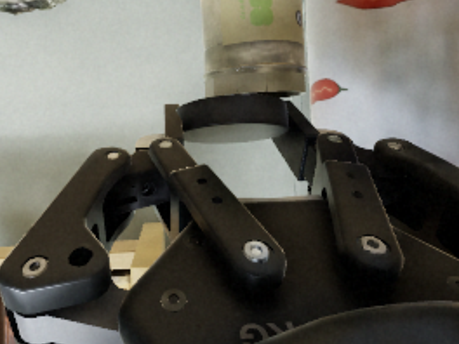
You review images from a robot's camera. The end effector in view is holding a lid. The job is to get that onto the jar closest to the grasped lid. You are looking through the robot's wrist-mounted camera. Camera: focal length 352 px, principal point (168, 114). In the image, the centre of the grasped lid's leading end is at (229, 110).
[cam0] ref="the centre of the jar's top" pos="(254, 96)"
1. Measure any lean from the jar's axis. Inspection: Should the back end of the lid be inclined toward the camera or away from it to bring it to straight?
The back end should be inclined 11° away from the camera.
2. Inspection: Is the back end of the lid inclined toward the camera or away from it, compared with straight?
The back end is inclined 11° toward the camera.
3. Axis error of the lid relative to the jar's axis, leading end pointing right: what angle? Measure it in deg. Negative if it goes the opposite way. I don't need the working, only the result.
-2
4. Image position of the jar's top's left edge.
(205, 99)
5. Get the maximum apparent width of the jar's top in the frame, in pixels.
100 px
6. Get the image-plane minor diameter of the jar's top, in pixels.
8 px
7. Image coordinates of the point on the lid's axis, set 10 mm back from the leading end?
(231, 131)
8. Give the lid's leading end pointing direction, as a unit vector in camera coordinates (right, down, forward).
[-0.03, -0.97, 0.24]
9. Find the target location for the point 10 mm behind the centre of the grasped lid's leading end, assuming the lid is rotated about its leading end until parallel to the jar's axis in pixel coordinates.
(230, 131)
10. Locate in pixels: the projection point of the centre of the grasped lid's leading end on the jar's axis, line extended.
(254, 108)
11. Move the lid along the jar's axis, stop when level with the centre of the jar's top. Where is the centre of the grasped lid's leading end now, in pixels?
(228, 98)
